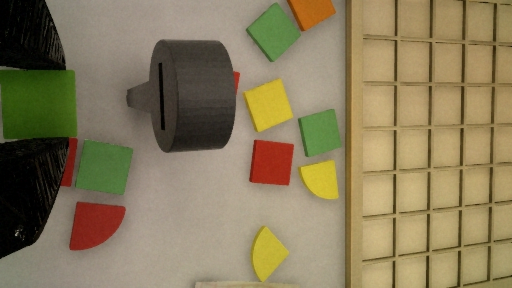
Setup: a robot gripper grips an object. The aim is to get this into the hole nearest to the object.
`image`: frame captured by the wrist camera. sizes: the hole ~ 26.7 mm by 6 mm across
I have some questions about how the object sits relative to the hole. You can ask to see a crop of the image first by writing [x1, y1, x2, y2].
[0, 0, 270, 270]
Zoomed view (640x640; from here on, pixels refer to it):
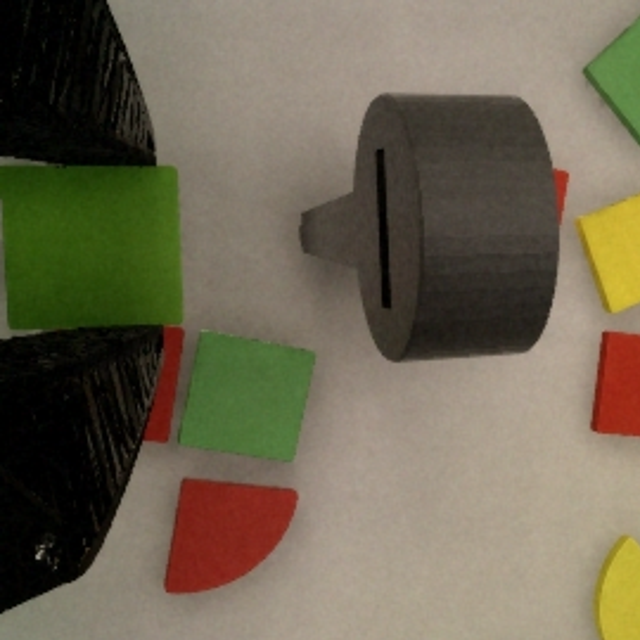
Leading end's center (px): (180, 245)
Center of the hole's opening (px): (383, 229)
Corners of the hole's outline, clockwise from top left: (375, 150), (384, 147), (391, 309), (382, 307)
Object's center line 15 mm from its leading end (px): (78, 247)
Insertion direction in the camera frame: [0.91, -0.06, 0.41]
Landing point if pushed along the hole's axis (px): (381, 239)
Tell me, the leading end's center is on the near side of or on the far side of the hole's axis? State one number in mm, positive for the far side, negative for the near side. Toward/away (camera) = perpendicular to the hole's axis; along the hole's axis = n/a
2
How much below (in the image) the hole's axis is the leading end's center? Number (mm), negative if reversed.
2
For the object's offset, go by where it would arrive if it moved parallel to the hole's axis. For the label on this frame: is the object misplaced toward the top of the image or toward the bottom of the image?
Bottom
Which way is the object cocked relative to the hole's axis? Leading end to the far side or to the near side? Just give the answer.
Near side
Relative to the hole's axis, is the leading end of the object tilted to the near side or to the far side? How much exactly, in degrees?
7 degrees to the near side
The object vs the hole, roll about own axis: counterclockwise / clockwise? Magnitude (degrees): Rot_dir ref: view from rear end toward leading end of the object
1 degree clockwise
